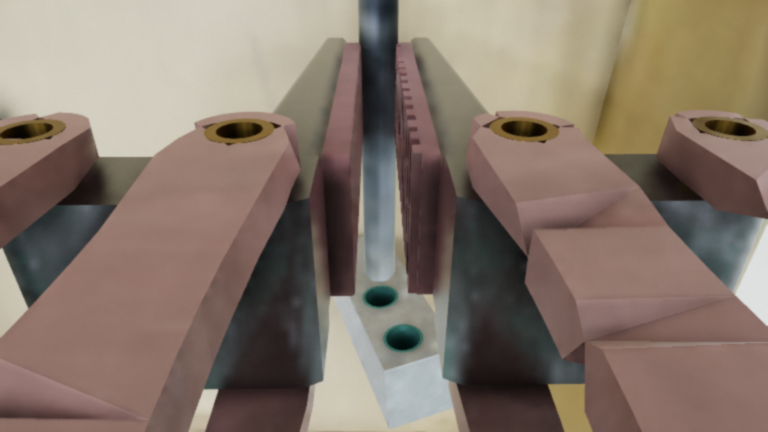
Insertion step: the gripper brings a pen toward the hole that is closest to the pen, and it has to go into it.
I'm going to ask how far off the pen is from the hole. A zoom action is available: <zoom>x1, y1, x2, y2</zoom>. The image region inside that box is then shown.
<zoom>260, 150, 480, 370</zoom>
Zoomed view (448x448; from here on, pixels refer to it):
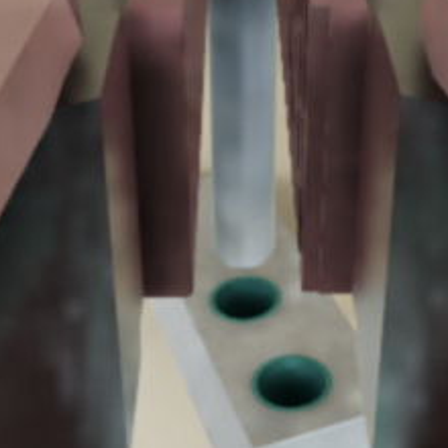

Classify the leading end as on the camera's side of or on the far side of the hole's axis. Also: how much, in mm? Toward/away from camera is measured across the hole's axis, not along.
camera's side, 3.2 mm

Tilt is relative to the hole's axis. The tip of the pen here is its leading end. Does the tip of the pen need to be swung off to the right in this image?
Yes.

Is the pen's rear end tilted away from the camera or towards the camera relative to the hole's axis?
towards
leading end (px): [243, 252]
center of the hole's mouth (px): [245, 298]
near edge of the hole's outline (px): [246, 319]
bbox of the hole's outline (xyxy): [214, 279, 276, 319]
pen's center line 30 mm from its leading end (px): [242, 50]
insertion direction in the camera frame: [0.06, 0.86, 0.50]
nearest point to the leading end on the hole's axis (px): [239, 238]
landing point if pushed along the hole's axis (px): [249, 313]
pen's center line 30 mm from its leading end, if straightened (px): [225, 41]
